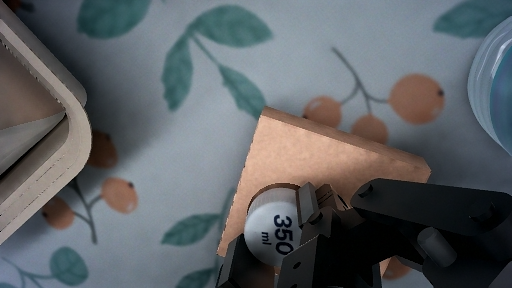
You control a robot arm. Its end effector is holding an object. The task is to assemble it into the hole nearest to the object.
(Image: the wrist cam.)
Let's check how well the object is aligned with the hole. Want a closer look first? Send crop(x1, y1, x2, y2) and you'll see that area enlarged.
crop(220, 140, 350, 270)
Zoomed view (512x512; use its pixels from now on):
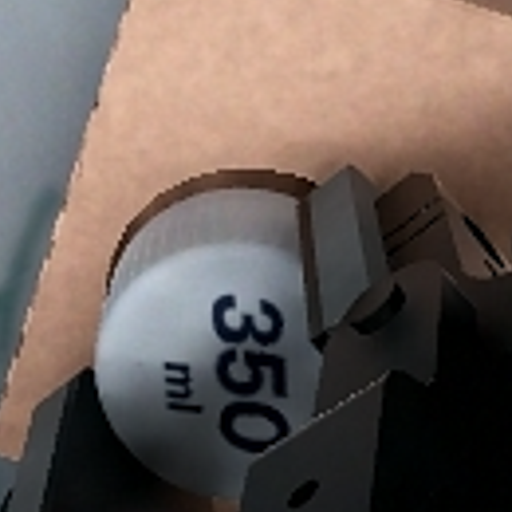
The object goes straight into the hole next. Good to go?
Yes. It's lined up and straight, so push it straight in.
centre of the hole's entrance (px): [251, 304]
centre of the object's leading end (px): [244, 314]
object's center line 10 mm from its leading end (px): [240, 358]
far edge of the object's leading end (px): [225, 433]
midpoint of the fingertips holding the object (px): [254, 376]
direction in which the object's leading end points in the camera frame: [0.10, -0.30, 0.95]
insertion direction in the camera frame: [0.13, -0.31, 0.94]
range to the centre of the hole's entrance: 20.5 cm
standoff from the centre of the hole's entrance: 2.2 mm
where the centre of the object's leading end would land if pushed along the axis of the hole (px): [246, 304]
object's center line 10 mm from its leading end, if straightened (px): [237, 358]
